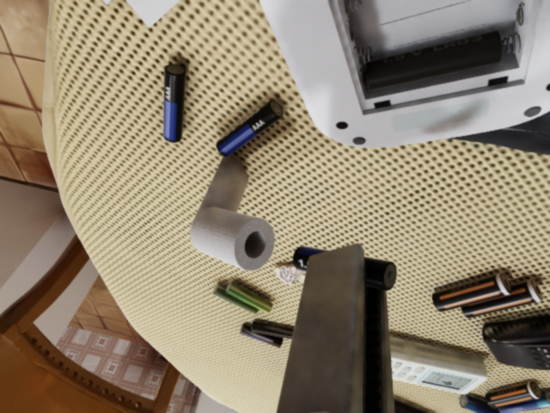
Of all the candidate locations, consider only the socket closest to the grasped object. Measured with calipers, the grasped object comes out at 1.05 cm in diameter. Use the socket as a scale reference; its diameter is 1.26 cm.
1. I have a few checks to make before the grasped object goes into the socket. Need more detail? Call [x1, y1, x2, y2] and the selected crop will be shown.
[230, 200, 330, 300]
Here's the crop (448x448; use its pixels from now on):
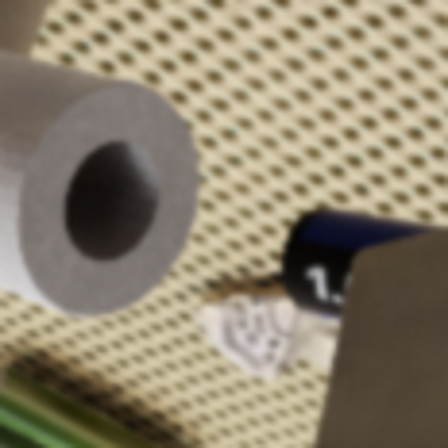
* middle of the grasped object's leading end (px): [313, 258]
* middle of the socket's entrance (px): [112, 201]
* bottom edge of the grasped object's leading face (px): [300, 311]
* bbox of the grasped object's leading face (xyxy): [276, 204, 348, 312]
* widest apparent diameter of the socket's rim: 124 px
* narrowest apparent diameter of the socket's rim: 91 px
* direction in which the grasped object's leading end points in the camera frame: [-0.70, -0.06, 0.71]
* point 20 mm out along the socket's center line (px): [249, 245]
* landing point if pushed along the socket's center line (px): [173, 213]
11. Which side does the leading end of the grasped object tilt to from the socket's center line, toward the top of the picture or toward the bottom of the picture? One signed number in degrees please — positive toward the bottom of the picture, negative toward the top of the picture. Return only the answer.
4.7
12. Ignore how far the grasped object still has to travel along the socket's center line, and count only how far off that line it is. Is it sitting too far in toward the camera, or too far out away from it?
Too far out away from it
